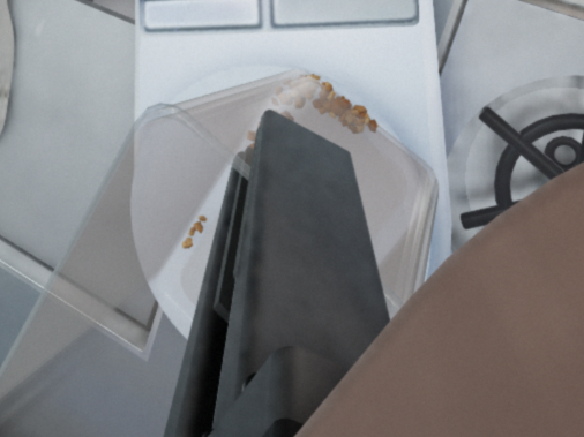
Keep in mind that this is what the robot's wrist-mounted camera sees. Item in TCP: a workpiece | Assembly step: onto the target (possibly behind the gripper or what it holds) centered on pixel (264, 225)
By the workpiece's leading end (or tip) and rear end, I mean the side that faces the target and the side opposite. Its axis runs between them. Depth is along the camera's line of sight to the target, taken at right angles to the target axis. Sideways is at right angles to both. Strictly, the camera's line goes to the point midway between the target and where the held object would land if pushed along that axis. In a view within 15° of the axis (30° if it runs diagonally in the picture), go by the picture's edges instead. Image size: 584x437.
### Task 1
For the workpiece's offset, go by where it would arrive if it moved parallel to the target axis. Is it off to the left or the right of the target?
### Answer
right
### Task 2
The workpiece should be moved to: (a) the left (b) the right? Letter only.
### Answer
a
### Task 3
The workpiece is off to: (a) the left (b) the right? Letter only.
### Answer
b
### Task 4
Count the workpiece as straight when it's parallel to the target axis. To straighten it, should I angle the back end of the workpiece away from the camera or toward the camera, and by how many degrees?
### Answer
Toward the camera, 6 degrees
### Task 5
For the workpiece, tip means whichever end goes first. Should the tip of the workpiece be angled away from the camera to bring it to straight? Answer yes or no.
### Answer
yes
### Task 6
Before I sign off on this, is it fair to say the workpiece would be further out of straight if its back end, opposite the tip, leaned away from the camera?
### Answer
Yes
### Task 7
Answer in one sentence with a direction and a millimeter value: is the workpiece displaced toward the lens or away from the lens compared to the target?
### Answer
It is displaced 13 mm toward the lens.
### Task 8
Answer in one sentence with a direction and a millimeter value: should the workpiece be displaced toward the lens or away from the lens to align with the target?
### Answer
It should be displaced 13 mm away from the lens.
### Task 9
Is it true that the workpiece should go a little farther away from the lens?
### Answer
Yes
